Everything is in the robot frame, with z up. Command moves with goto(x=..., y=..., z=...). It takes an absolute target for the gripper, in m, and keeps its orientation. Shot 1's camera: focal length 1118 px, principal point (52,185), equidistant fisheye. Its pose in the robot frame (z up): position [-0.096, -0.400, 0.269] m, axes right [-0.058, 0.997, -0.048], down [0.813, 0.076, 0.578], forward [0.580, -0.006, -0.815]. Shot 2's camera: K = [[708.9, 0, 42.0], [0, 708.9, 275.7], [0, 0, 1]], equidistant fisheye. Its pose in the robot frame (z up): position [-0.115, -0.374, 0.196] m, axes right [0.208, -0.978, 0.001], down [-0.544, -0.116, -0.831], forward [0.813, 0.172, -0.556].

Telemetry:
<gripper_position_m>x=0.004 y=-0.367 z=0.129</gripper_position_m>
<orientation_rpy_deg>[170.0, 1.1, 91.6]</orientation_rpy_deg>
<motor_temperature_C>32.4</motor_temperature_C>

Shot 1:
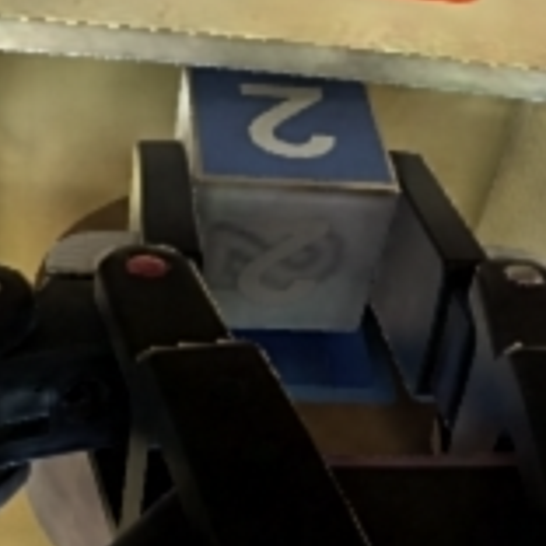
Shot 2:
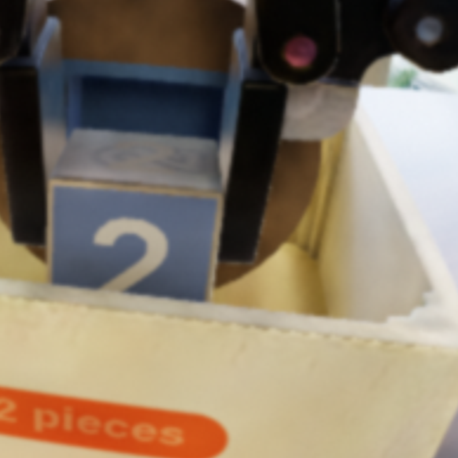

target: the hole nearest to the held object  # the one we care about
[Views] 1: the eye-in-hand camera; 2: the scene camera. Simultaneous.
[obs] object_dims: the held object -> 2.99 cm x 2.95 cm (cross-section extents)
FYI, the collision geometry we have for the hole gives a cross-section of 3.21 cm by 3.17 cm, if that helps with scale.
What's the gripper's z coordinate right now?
0.129 m
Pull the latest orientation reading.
[170.0, 1.1, 91.6]
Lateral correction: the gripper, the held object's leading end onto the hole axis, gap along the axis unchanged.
goto(x=0.004, y=-0.367, z=0.139)
